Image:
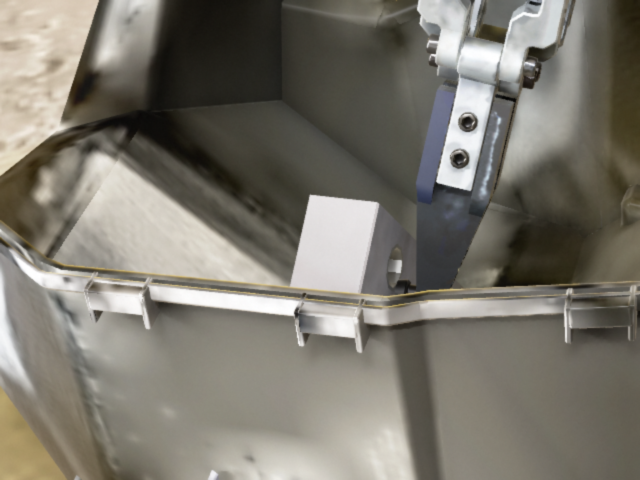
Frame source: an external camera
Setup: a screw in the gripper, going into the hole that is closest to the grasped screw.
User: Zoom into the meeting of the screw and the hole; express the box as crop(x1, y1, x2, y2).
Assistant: crop(340, 210, 490, 360)
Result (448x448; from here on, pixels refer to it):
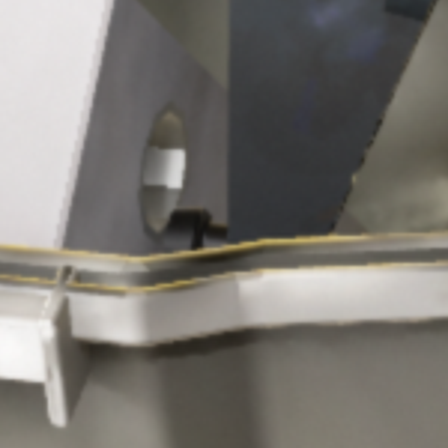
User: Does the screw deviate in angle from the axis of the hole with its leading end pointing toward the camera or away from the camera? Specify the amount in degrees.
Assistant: Toward, 5°
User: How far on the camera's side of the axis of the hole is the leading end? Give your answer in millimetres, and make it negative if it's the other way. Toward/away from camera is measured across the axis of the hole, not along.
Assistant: -1.6
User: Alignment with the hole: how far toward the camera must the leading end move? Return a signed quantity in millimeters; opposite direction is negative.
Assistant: 1.6
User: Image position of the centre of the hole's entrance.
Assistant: (164, 172)
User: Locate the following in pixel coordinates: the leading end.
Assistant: (172, 243)
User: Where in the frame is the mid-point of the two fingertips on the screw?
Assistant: (268, 289)
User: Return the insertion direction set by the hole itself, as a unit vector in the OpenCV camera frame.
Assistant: [-0.92, -0.11, 0.37]
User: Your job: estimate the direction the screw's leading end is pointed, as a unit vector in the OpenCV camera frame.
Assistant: [-0.95, -0.09, 0.29]
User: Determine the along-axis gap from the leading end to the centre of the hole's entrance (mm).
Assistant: 1.2 mm
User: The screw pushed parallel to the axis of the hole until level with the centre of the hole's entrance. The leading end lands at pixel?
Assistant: (161, 241)
